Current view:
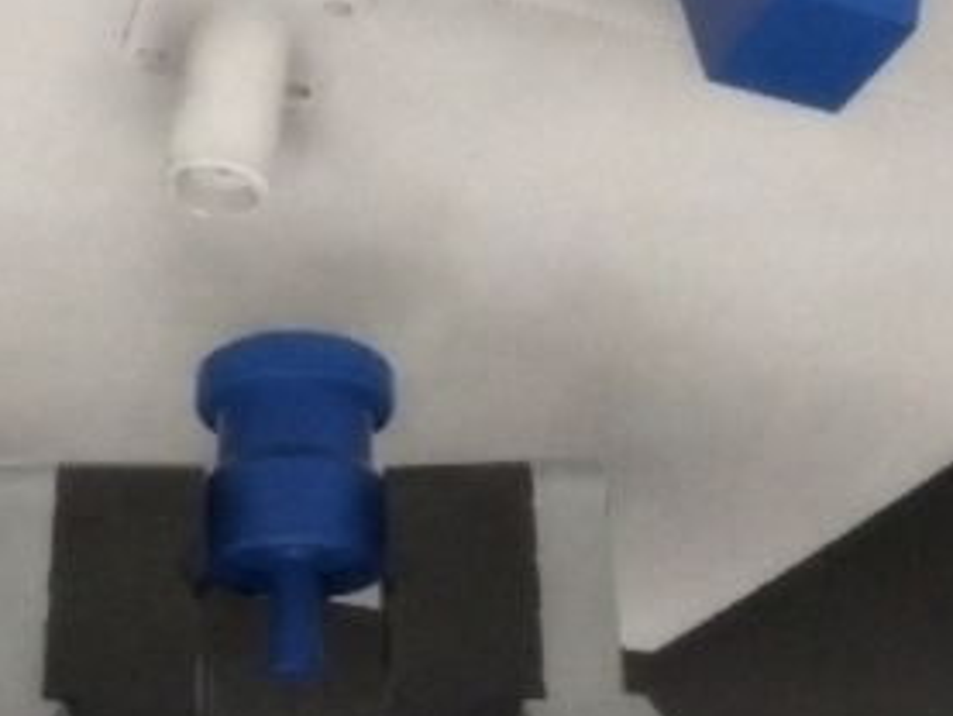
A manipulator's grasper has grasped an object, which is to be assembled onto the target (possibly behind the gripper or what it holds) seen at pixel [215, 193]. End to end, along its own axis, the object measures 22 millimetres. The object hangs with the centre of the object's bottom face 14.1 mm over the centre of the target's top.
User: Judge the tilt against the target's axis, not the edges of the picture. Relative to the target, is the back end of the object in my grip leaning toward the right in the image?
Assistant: Yes

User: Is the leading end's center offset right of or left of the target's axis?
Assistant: Right

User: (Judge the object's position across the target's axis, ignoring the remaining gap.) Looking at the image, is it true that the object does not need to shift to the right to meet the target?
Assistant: Yes

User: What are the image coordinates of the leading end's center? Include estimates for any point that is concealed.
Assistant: [295, 371]

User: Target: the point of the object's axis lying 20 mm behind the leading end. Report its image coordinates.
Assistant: [294, 639]

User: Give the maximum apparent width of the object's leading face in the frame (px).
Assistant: 198 px

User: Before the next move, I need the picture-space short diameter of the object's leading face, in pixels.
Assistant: 83 px

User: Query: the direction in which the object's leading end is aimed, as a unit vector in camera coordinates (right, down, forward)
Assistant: [0.00, -0.78, 0.62]

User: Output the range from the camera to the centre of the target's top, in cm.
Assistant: 13.7 cm

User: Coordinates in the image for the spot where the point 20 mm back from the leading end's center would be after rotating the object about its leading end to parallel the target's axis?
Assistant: [261, 637]

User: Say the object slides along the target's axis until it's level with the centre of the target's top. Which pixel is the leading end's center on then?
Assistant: [316, 203]
